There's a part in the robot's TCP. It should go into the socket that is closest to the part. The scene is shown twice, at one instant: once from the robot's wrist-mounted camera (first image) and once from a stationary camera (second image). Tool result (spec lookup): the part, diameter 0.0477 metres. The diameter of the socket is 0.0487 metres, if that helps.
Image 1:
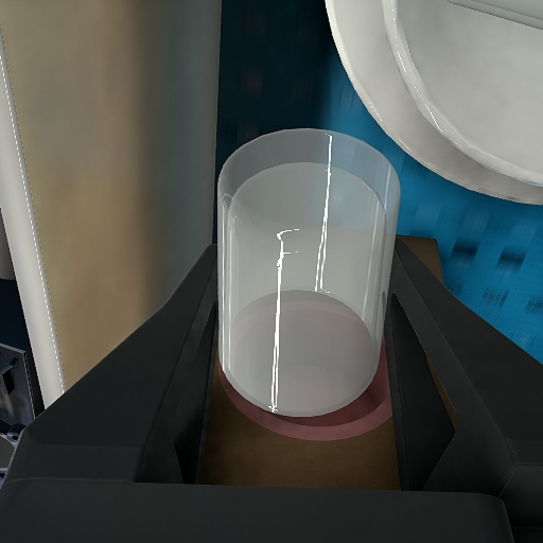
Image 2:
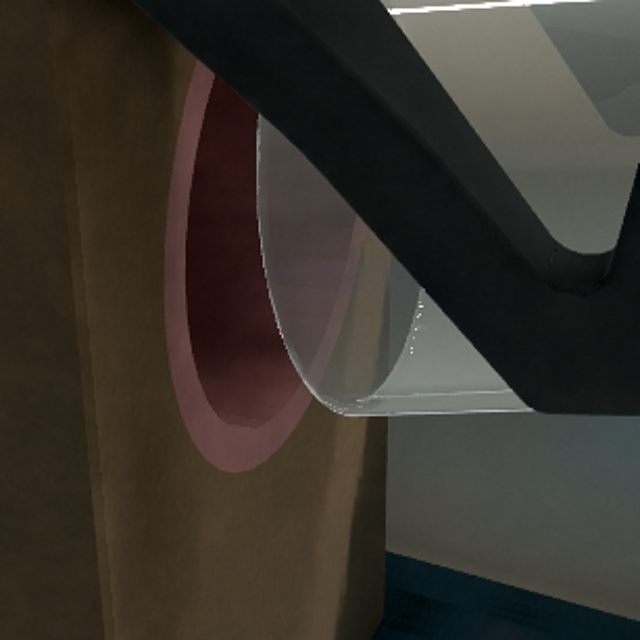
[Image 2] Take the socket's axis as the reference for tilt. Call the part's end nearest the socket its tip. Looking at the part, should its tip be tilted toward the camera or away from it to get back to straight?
toward

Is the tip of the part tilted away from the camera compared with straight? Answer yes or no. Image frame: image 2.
yes

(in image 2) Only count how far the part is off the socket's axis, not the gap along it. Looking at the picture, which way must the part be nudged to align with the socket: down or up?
Down

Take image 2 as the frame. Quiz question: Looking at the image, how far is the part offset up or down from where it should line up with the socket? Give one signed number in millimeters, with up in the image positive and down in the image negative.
+2 mm

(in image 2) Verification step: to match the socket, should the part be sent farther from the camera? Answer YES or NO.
NO

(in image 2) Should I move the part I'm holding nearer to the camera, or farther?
I should move it nearer.

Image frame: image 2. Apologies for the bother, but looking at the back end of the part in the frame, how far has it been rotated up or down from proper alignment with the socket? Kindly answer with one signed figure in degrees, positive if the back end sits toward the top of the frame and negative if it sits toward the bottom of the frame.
+9°
